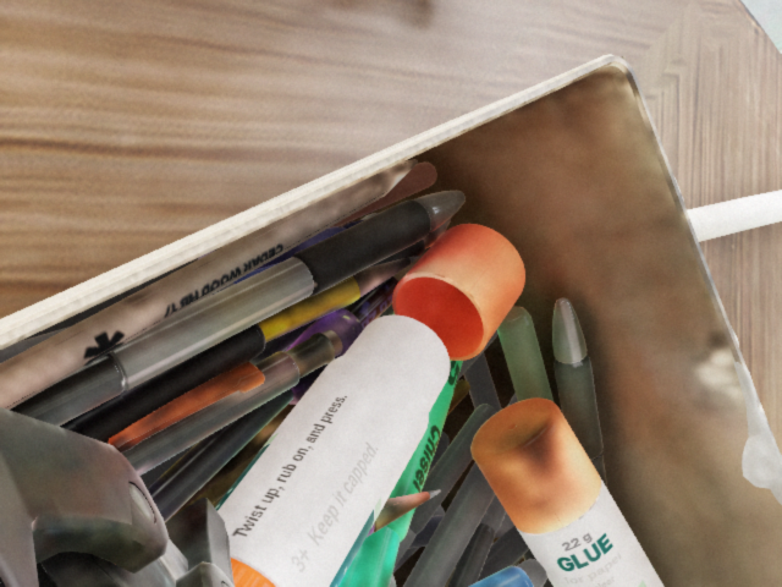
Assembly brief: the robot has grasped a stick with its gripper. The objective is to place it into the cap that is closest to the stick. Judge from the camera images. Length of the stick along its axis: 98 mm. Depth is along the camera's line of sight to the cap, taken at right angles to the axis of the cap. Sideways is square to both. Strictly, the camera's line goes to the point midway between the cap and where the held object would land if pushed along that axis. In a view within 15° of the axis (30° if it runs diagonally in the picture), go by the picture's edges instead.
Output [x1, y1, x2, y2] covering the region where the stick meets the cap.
[90, 137, 540, 587]
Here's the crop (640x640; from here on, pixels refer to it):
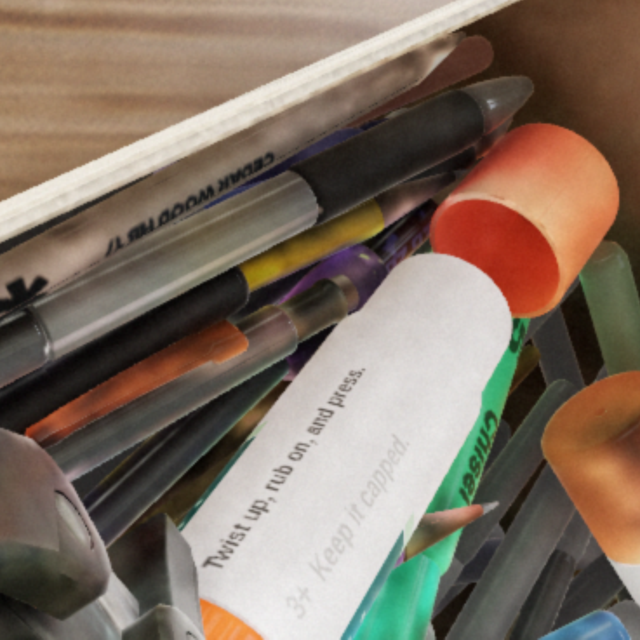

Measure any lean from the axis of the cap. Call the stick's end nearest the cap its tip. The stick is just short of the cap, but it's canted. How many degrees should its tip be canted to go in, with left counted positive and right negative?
-3°

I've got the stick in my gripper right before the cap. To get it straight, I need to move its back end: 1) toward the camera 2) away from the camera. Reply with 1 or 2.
2

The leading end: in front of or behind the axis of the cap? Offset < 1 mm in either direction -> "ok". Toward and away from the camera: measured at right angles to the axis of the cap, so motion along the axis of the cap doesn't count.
Behind

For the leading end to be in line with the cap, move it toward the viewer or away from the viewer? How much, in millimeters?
Toward, 5.4 mm

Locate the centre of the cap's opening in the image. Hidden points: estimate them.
[495, 257]

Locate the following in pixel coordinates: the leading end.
[446, 313]

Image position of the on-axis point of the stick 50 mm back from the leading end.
[315, 507]

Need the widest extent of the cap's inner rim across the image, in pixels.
139 px

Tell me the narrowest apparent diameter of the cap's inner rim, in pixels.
96 px

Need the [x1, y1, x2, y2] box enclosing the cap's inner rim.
[434, 198, 559, 313]

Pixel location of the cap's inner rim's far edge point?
[466, 294]

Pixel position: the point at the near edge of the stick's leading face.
[480, 269]

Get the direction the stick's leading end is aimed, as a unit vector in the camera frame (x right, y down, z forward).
[0.37, -0.47, 0.80]

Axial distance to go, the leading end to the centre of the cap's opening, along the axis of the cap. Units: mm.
12.2 mm

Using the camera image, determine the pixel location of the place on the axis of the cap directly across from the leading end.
[462, 299]

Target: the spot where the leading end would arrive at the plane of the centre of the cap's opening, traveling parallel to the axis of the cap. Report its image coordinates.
[479, 271]

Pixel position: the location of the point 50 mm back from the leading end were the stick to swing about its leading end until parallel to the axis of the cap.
[277, 525]
